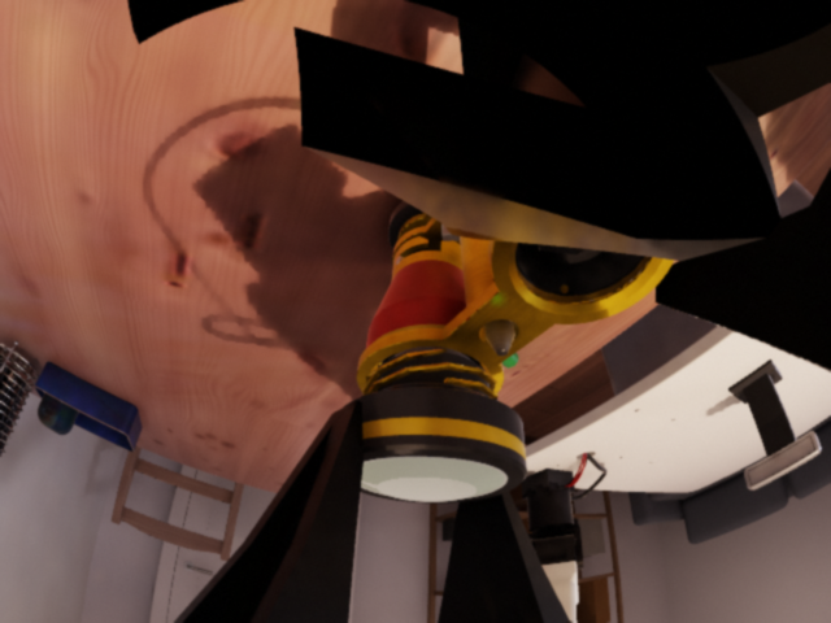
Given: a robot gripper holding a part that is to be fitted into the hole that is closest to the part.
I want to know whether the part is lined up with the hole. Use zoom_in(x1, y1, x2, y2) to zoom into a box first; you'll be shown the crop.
zoom_in(280, 90, 700, 510)
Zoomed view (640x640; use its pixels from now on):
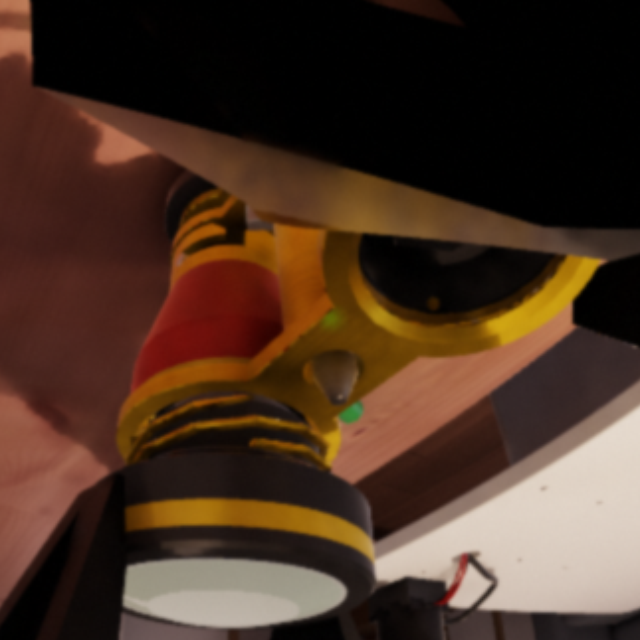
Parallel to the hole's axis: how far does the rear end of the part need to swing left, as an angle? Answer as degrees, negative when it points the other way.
-1.2
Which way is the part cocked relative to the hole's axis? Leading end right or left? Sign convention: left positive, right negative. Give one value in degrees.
-1.2
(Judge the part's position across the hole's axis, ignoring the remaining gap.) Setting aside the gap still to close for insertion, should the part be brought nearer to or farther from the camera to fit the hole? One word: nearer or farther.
farther
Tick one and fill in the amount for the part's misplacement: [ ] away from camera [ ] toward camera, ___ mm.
Toward camera, 21.1 mm
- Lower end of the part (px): (229, 429)
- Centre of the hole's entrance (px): (228, 449)
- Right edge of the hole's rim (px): (319, 449)
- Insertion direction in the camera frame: [0.03, -0.74, 0.67]
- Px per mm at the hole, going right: 4.2
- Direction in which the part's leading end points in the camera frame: [0.05, -0.74, 0.67]
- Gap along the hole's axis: 8.1 mm
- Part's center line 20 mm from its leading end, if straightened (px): (228, 520)
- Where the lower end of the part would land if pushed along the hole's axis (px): (229, 397)
